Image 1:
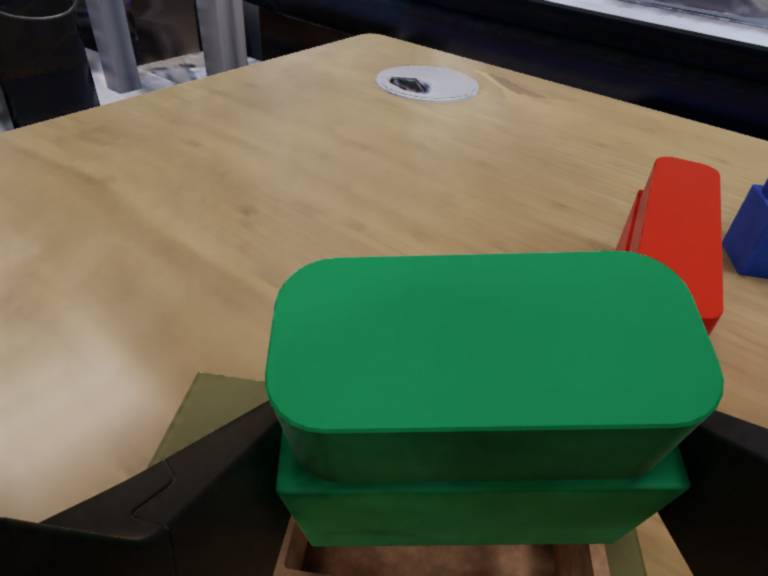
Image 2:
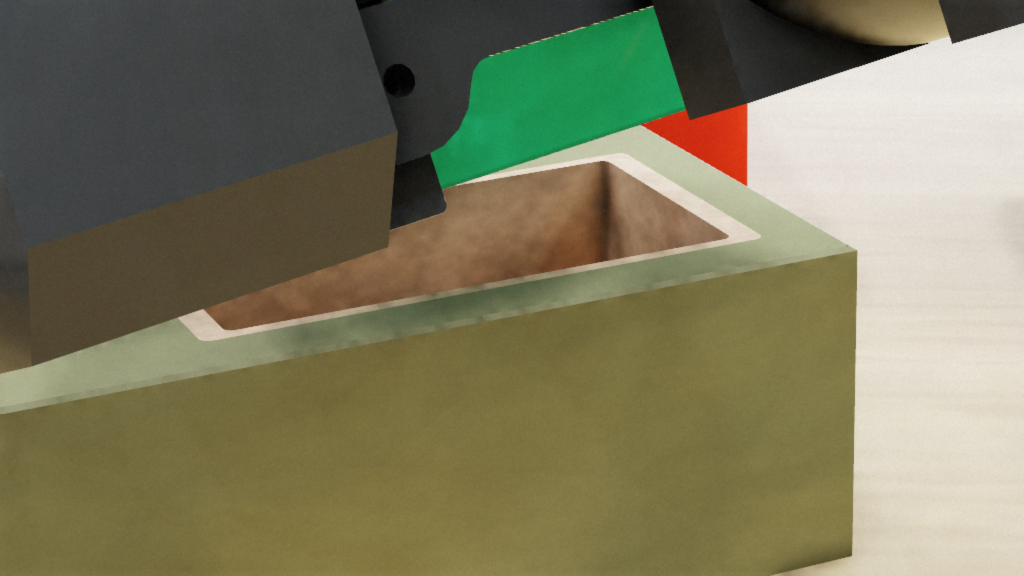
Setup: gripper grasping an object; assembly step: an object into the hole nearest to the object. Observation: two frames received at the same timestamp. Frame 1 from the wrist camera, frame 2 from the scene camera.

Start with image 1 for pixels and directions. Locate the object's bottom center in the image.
(456, 469)

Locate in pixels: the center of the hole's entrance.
(442, 513)

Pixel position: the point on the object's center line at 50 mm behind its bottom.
(479, 360)

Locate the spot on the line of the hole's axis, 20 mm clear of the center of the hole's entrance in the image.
(454, 465)

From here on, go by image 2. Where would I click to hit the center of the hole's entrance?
(431, 239)

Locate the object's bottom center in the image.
(427, 114)

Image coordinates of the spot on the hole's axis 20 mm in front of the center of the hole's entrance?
(425, 89)

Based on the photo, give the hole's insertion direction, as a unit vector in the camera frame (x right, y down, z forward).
[0.03, 0.93, 0.35]

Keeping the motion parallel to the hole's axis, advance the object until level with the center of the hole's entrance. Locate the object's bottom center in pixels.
(432, 234)

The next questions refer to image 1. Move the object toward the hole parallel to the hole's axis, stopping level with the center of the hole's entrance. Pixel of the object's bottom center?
(446, 507)

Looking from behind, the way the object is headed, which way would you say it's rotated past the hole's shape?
Counterclockwise.

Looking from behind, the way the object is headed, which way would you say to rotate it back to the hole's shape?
Clockwise.

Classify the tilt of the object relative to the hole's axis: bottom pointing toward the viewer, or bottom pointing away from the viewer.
Away

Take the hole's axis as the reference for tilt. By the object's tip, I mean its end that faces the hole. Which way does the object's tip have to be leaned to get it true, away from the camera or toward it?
Toward

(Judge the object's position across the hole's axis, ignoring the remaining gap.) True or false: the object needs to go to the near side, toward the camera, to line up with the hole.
True

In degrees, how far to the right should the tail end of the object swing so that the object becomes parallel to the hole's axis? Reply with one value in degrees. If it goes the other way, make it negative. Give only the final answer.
1

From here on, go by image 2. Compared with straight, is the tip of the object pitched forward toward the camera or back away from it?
The tip is pitched back away from the camera.

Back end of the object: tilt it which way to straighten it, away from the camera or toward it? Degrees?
Away from the camera, 16°
